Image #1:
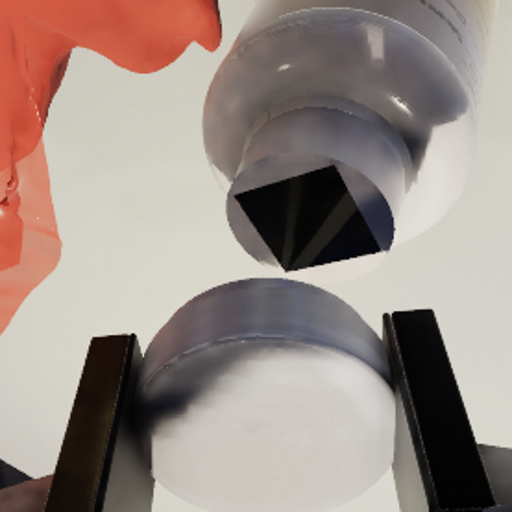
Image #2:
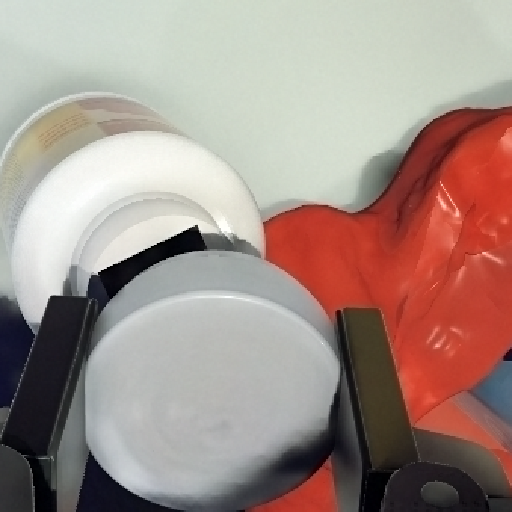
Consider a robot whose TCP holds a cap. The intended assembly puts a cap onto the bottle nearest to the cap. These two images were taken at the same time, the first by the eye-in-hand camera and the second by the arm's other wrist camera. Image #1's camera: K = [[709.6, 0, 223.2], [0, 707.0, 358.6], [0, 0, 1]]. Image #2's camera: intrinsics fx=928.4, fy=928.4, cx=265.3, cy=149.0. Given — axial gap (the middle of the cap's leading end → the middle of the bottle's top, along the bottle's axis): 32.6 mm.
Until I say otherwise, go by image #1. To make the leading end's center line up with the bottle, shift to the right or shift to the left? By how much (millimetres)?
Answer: Left, 1 mm
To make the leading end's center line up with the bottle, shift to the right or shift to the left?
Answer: Left
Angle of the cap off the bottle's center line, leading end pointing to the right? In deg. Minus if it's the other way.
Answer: -12
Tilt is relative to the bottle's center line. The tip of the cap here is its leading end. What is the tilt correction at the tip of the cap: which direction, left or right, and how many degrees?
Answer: Right, 12°
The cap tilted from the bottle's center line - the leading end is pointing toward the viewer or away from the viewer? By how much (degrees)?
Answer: Away, 16°
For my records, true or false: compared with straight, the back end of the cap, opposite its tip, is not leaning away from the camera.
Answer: True
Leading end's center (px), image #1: [265, 369]
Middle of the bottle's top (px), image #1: [307, 223]
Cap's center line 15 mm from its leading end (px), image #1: [265, 437]
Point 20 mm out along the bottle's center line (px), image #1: [281, 302]
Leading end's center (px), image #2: [214, 348]
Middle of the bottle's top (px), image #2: [168, 294]
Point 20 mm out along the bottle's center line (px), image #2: [194, 333]
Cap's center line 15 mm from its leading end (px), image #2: [213, 408]
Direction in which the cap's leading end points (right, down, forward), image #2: [-0.04, -0.38, 0.92]
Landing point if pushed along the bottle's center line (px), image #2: [167, 282]
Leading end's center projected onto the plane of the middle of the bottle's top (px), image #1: [309, 233]
